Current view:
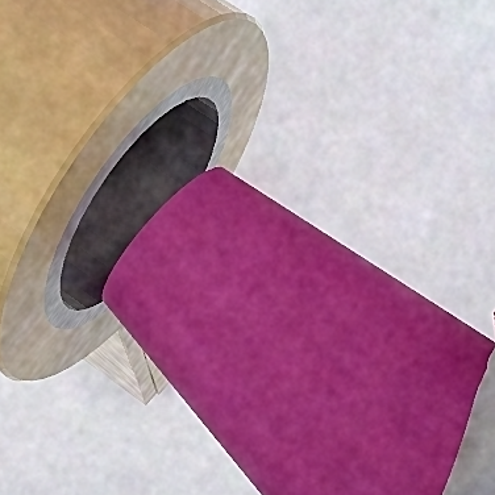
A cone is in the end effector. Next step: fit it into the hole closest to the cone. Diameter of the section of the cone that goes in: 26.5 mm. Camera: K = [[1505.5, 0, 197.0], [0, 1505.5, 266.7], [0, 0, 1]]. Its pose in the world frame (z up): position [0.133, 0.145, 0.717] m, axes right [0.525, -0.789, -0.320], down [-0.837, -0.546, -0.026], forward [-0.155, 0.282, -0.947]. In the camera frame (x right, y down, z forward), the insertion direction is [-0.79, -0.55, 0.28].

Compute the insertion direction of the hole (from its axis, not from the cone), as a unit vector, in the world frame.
[0.00, 1.00, 0.00]
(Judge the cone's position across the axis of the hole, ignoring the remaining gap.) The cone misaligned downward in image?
Yes
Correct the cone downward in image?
No
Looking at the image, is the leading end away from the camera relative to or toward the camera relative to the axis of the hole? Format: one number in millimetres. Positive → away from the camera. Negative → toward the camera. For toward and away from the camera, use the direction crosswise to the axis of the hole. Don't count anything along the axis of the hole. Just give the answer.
-2
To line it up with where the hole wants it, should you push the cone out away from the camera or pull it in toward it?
Push out
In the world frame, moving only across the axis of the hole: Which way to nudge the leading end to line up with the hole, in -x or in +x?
+x
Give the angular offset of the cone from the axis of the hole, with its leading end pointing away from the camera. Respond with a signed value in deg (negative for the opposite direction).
-4
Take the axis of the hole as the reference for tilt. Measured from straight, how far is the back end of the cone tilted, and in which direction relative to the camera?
4°, away from the camera
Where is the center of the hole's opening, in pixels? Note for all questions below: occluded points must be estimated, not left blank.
(141, 205)
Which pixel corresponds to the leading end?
(164, 235)
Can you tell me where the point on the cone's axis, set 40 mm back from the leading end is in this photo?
(421, 461)
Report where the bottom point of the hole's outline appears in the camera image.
(70, 309)
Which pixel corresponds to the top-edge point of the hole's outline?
(213, 101)
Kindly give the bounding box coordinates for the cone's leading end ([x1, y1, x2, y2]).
[100, 164, 225, 305]
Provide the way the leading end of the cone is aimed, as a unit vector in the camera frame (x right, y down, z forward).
[-0.74, -0.65, 0.20]
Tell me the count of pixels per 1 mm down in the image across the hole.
8.2
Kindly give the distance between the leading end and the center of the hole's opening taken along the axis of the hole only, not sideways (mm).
5 mm
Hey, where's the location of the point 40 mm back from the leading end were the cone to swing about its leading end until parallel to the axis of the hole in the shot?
(444, 429)
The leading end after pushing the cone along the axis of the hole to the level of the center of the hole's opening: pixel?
(130, 212)
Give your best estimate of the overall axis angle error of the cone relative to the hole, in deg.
8°
